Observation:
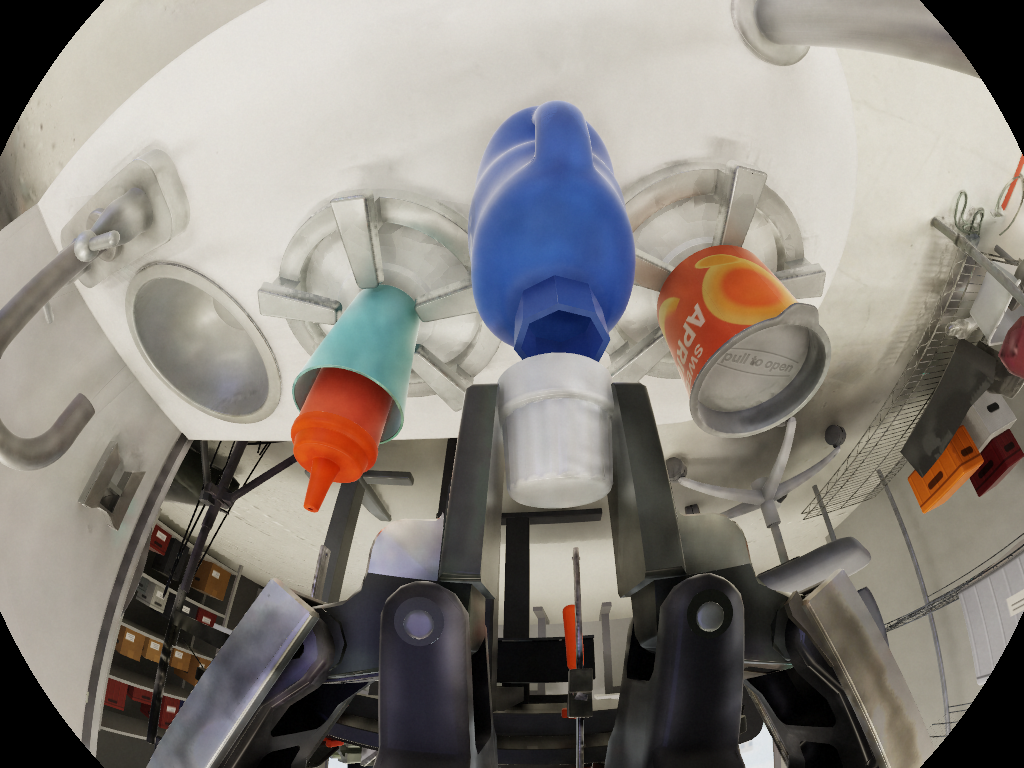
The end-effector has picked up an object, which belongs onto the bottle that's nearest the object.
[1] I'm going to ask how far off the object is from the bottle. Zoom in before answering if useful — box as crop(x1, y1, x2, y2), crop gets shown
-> crop(430, 300, 730, 600)
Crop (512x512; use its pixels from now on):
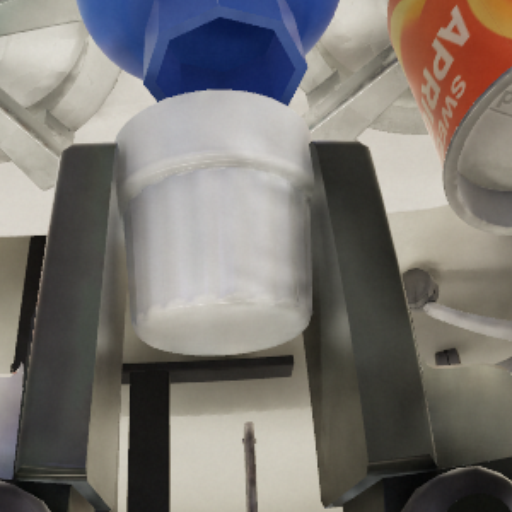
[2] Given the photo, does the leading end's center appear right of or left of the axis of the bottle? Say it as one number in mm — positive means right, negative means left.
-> -2.5
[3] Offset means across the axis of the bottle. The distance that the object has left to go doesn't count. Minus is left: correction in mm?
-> 2.5 mm
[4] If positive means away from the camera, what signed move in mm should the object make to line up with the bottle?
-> -8.6 mm
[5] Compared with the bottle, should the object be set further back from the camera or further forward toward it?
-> Further forward
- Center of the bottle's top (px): (226, 76)
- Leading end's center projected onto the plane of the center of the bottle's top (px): (211, 130)
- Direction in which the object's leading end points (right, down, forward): [0.01, -0.82, 0.57]
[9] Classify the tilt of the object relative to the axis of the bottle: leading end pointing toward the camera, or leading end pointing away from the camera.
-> Toward
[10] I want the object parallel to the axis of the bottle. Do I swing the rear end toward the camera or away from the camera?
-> Toward
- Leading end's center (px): (212, 150)
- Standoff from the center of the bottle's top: 3.6 mm
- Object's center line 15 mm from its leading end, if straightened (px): (219, 249)
